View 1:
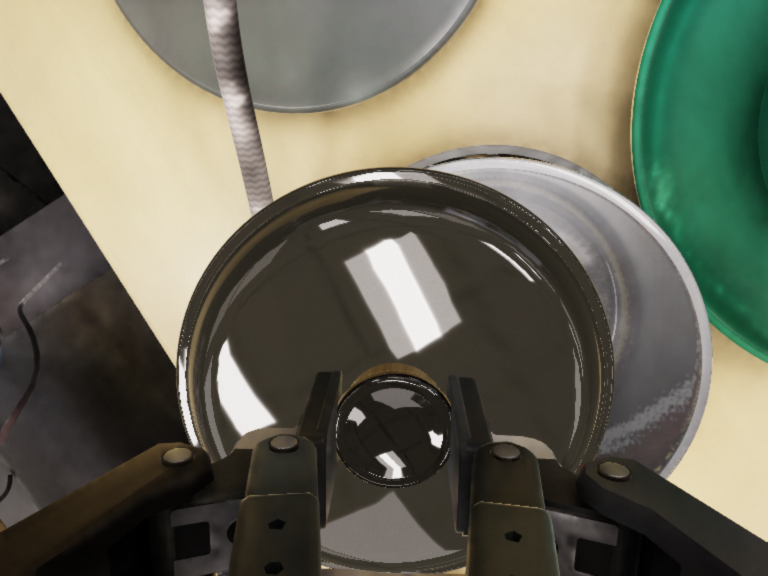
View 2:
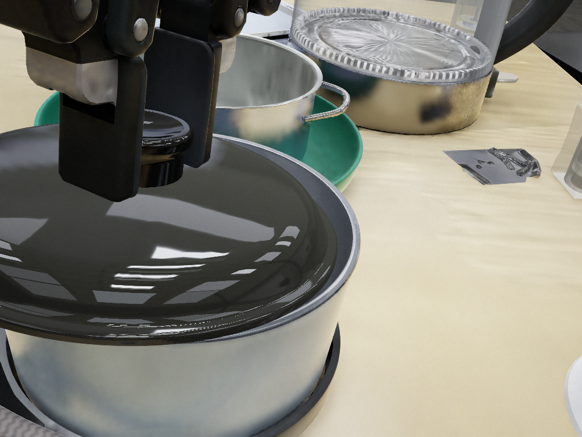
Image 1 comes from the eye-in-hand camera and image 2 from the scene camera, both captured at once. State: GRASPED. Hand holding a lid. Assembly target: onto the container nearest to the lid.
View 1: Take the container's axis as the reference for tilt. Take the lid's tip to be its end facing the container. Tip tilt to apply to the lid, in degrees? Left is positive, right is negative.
-7.5°

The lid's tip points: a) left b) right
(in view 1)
a

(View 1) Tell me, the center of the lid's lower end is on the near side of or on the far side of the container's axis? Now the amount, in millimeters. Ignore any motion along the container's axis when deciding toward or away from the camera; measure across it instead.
far side, 4.1 mm

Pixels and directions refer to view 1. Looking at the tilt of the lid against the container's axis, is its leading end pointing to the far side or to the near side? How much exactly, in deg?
far side, 2.1 degrees

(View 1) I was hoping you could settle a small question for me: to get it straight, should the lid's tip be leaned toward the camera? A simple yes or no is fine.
Yes
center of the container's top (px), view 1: (487, 372)
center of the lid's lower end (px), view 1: (394, 387)
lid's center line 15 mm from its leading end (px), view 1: (394, 409)
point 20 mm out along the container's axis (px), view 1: (488, 401)
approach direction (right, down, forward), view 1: [0.15, -0.26, 0.95]
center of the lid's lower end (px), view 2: (134, 215)
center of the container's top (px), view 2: (181, 210)
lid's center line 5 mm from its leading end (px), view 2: (135, 200)
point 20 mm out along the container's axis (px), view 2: (183, 158)
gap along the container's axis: 12.1 mm
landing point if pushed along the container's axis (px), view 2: (134, 248)
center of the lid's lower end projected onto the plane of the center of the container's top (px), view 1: (399, 370)
